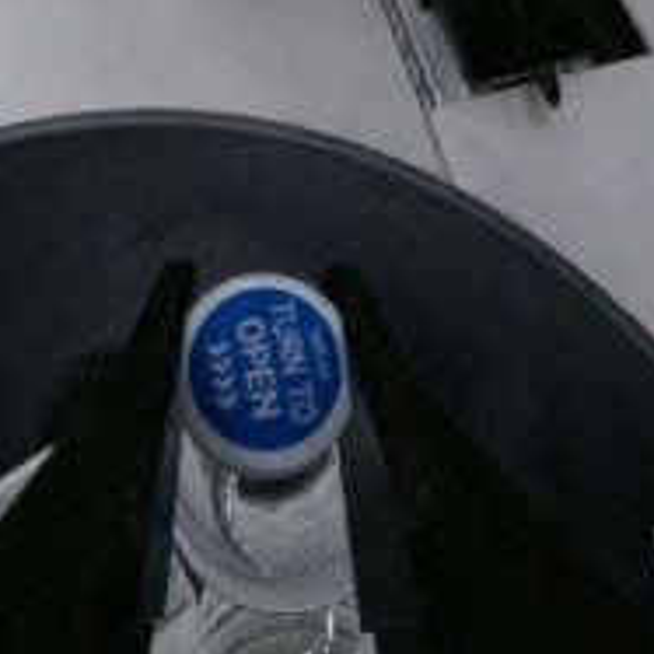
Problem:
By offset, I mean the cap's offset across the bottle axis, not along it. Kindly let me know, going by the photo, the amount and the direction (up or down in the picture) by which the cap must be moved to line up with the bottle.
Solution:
Down, 19.2 mm

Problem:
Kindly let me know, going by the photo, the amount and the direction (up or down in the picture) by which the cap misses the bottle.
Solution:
Up, 19.2 mm

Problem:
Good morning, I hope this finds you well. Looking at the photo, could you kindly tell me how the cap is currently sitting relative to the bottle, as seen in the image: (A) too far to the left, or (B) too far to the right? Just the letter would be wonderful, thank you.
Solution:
A

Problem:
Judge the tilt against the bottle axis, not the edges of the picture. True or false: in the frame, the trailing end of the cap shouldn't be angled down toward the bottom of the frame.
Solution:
False
